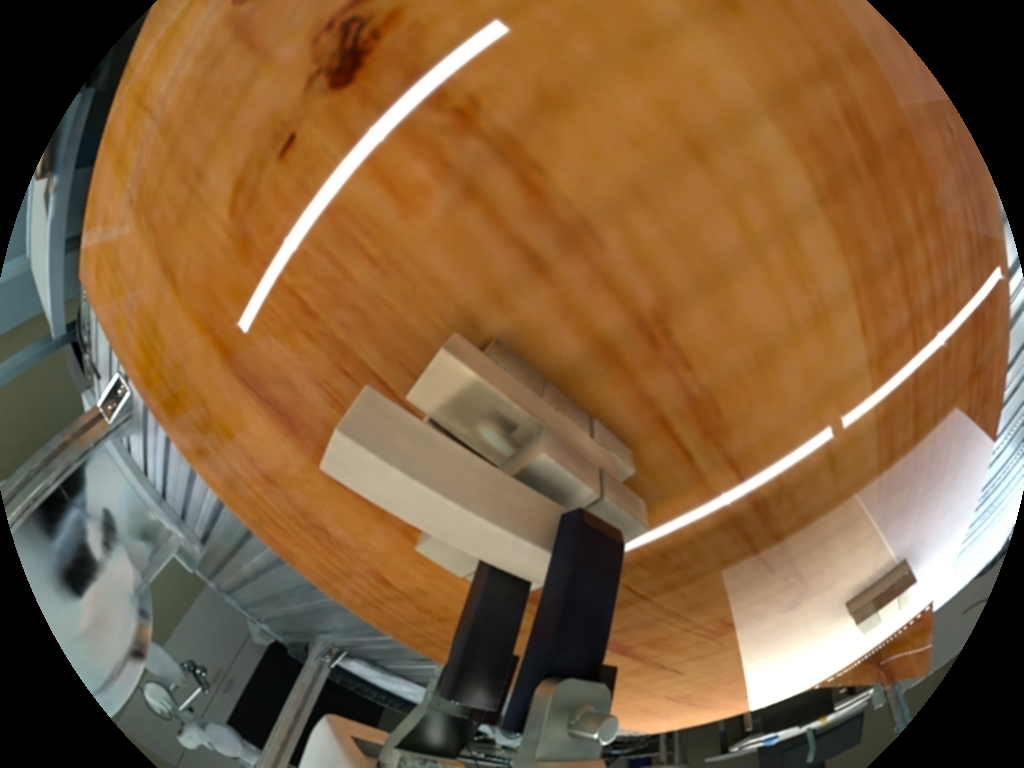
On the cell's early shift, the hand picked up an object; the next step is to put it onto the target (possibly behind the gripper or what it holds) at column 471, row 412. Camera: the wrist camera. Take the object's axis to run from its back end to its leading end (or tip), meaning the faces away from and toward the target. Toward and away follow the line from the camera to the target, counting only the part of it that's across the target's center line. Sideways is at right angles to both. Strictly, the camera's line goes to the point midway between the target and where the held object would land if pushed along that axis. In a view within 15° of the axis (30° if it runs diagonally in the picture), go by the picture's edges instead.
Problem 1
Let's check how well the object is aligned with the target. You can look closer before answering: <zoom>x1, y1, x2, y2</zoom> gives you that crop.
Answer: <zoom>270, 310, 600, 640</zoom>
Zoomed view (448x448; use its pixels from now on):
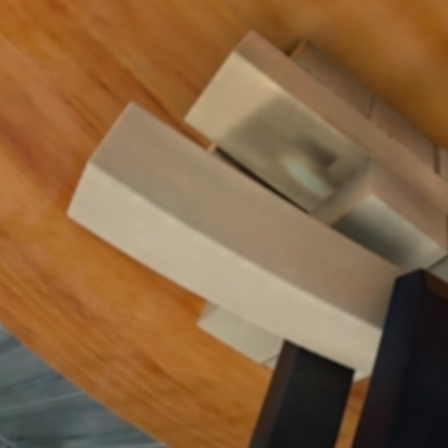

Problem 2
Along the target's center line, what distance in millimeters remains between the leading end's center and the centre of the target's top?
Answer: 24.9 mm

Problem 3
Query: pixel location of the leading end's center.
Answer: [279, 236]

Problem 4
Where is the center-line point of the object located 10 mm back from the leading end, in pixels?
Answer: [264, 279]

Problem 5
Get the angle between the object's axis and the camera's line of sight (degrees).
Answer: 60°

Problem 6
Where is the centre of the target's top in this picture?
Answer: [273, 138]

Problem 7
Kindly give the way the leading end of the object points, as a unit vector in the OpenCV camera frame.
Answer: [0.22, -0.65, 0.73]

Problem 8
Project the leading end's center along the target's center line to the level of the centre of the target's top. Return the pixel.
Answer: [304, 166]

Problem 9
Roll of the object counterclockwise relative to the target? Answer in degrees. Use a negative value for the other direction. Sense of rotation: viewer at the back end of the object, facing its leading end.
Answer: -1

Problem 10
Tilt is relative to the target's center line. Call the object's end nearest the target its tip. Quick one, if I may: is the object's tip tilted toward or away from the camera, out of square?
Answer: Toward

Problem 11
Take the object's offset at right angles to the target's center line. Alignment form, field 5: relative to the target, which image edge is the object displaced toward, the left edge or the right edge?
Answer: Right edge

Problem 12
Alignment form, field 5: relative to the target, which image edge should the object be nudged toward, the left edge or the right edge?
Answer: Left edge

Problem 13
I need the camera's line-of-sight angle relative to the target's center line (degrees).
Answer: 35°

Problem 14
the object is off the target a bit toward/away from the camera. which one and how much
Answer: away, 4.0 mm

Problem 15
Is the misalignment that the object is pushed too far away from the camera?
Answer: Yes
